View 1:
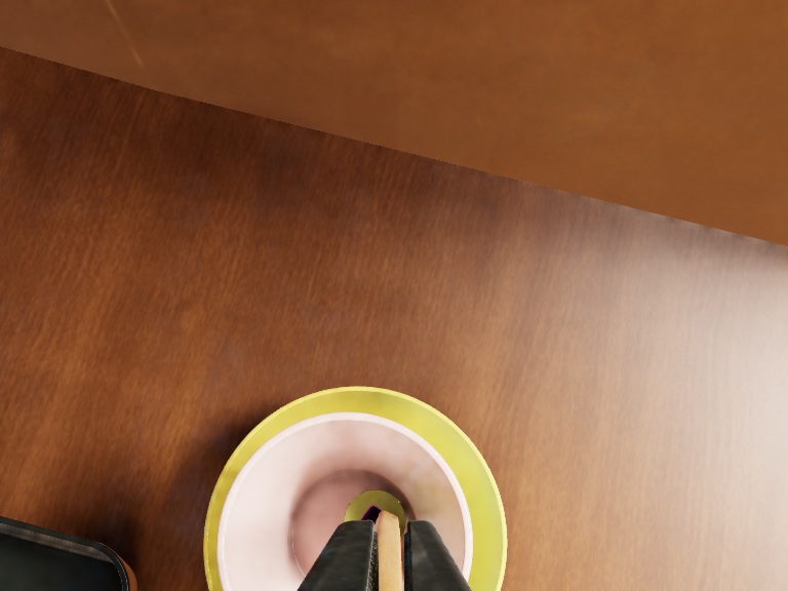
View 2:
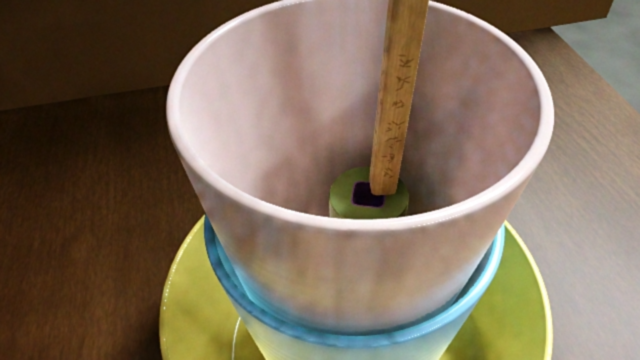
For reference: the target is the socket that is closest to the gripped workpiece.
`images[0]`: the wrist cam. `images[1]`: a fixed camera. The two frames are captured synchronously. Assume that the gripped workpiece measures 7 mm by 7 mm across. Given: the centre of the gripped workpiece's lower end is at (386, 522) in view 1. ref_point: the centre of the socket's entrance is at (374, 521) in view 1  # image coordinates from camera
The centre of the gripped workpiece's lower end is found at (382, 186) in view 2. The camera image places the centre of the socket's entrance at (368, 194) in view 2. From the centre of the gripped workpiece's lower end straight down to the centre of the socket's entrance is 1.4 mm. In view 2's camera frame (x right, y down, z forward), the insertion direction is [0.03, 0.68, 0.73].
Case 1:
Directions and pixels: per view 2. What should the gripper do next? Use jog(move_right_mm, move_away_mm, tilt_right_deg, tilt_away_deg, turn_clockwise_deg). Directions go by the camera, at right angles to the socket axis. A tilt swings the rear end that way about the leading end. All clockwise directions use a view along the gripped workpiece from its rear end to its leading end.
jog(-3.6, -2.1, -2, 3, 14)
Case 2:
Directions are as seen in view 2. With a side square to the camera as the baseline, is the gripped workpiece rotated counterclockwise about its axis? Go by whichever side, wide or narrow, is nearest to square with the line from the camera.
Yes
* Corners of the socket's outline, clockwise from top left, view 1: (372, 503), (391, 518), (377, 539), (357, 523)
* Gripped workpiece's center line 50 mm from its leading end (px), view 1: (385, 533)
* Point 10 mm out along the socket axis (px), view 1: (374, 521)
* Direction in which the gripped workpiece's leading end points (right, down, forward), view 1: [0.00, 0.22, 0.98]
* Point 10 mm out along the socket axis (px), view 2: (370, 169)
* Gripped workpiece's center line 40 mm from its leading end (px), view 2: (398, 72)
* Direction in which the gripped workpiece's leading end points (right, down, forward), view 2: [0.01, 0.63, 0.77]
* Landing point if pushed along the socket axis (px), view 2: (382, 189)
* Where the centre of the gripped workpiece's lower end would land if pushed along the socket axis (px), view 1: (386, 522)
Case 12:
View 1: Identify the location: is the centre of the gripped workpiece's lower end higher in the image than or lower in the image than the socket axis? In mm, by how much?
0 mm
